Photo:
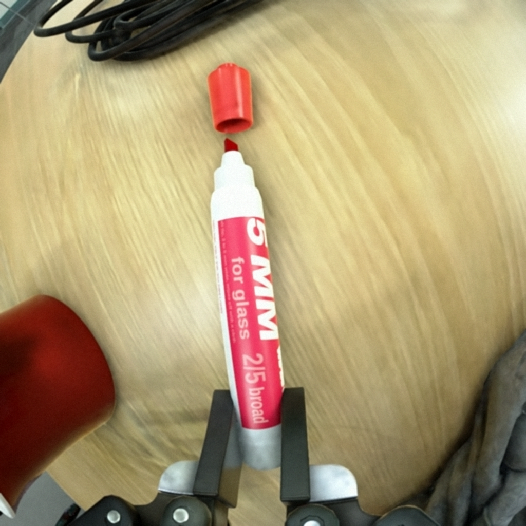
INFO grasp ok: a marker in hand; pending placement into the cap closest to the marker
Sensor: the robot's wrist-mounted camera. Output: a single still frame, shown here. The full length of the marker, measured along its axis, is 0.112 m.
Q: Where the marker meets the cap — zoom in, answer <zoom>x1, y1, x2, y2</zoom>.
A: <zoom>140, 80, 290, 230</zoom>
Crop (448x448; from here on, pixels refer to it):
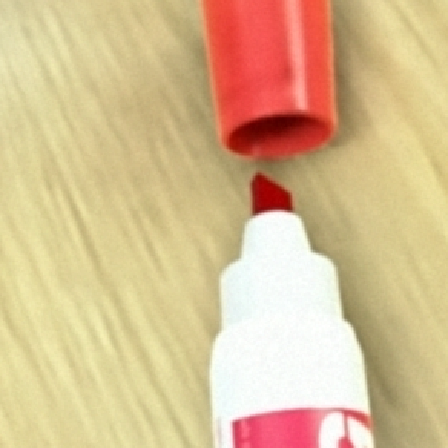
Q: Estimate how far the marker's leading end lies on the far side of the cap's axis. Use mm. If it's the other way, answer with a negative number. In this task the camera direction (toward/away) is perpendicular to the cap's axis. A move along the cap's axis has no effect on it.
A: -7.7
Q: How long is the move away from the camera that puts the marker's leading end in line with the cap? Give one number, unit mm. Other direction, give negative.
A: +7.7
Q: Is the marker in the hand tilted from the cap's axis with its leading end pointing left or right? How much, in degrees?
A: Right, 0.6°
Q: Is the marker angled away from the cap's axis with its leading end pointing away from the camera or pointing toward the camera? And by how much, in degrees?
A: Away, 10.1°
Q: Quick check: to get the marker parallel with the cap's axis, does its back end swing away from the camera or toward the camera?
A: Away
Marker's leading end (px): (263, 178)
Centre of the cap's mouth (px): (278, 136)
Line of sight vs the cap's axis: 65.2°
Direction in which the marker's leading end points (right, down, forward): [-0.11, -0.99, 0.08]
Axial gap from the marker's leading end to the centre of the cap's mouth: 8.8 mm
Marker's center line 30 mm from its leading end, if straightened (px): (289, 428)
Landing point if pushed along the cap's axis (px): (257, 113)
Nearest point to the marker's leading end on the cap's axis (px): (284, 197)
